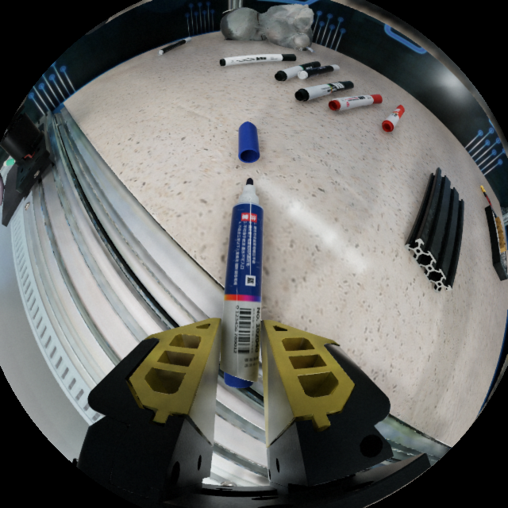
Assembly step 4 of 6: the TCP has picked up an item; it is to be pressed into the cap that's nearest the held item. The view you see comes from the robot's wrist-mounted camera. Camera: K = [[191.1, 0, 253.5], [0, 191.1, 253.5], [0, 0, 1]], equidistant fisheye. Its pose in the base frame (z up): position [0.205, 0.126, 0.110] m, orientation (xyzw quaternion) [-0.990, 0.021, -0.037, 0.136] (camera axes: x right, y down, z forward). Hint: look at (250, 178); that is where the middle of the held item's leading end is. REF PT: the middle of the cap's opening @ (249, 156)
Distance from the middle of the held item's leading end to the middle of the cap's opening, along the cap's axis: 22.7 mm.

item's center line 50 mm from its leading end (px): (245, 253)
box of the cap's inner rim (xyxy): [240, 149, 257, 161]
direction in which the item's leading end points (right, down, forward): [0.04, -0.96, 0.28]
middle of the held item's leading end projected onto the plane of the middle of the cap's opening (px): (248, 154)
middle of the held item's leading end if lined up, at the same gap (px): (250, 180)
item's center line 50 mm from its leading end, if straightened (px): (254, 253)

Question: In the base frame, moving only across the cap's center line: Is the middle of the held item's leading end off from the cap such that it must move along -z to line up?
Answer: yes

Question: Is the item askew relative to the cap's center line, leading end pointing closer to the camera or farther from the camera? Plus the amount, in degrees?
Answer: farther, 0.3°

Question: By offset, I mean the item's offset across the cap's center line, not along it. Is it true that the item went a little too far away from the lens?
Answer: No

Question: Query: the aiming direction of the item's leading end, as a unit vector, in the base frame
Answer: [0.10, 1.00, 0.00]

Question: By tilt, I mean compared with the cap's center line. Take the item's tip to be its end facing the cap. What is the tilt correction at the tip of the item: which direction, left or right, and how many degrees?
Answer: Left, 5.5°

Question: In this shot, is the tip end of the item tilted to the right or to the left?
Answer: It's tilted to the right.
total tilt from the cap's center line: 5.5°
